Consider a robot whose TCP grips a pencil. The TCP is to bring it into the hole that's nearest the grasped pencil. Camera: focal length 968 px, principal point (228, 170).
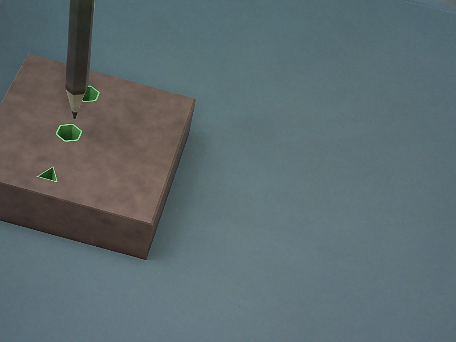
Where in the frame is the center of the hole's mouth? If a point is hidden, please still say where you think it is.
(68, 132)

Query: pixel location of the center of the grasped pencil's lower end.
(74, 118)

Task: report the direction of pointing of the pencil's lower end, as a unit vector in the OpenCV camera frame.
[-0.16, 0.66, 0.73]

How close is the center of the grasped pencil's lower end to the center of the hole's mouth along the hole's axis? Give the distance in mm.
7.8 mm

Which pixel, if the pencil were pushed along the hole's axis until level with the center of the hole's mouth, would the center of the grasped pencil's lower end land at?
(73, 135)

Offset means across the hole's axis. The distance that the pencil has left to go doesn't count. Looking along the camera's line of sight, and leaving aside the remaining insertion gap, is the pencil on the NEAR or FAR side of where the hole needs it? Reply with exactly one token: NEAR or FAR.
NEAR

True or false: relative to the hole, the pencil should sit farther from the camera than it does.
True

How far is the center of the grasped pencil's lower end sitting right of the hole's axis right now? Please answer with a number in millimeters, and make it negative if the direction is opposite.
1.4

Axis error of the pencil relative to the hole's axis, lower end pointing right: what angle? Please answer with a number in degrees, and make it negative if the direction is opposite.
0

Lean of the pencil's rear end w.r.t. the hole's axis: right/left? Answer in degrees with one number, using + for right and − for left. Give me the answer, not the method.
0

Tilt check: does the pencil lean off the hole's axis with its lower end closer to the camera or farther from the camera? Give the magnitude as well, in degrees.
0°
